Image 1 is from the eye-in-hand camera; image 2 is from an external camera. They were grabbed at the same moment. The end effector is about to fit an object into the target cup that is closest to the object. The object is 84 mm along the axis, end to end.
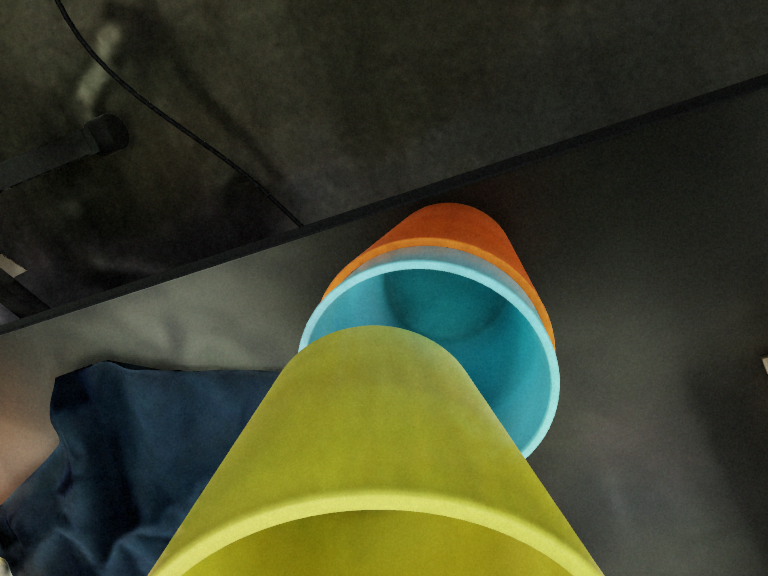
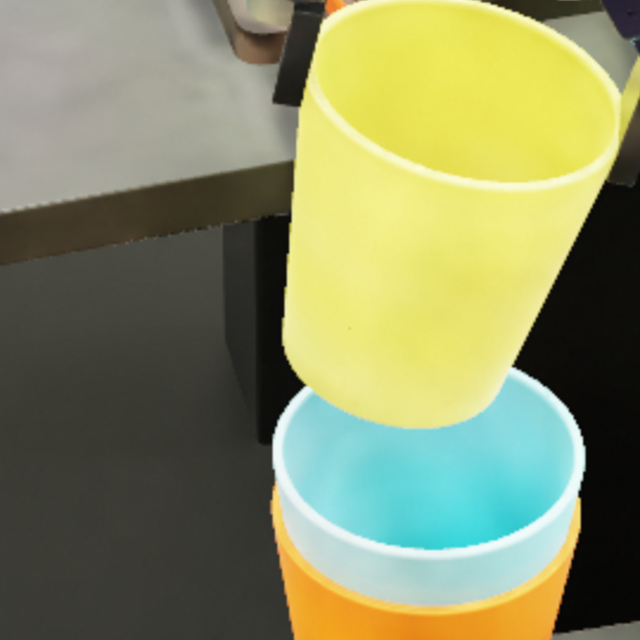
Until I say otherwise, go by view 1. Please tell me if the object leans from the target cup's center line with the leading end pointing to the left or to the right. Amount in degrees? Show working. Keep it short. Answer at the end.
Leading end at (373, 420)
50 mm back along its center line: (374, 556)
If it were straight, that would be at (327, 566)
The difference has a component of 43.3 px to the right
At about 5.18 px/mm, that's 43.3 / 5.18 = 8.4 mm
Its back end leans asin(8.4 / 50) = 10° that way, so its leading end points to the left
Answer: 10° left

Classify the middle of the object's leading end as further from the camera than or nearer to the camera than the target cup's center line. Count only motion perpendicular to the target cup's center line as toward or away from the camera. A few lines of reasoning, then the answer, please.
View 1: leading end at (373, 420), target cup at (423, 384)
View 2: leading end at (391, 359), target cup at (428, 449)
Let g be the gap along the axis, d the offset away from view 1's camera, and s the offset to the right in view 1
s ≈ -10.9 mm
In view 1 it looks 12.1 mm out along the axis: 0.53 g + 0.85 d + 0.04 s = 12.1
In view 2 it looks 21.9 mm out along the axis: 0.75 g - 0.63 d - 0.2 s = 21.9
Solving: g = 25.4 mm, d = -1.1 mm
Answer: nearer

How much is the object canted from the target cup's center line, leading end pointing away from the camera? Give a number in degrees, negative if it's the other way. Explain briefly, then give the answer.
If it were straight, the object would be seen about 36° from end-on
It's seen about 31° from end-on
Its back end leans 36 - 31 = 5° nearer to the camera, so its leading end points further from the camera
Answer: 5
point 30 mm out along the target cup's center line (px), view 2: (431, 358)
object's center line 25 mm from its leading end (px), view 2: (412, 281)
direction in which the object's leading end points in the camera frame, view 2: [-0.21, 0.79, 0.57]
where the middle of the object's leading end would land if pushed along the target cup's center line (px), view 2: (388, 436)
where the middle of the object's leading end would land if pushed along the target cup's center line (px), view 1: (389, 372)

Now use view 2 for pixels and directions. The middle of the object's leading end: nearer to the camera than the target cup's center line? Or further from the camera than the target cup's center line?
further

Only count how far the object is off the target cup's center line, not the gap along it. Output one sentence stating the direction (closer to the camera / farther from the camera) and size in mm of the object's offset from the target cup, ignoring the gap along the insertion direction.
The object is 4.3 mm farther from the camera.
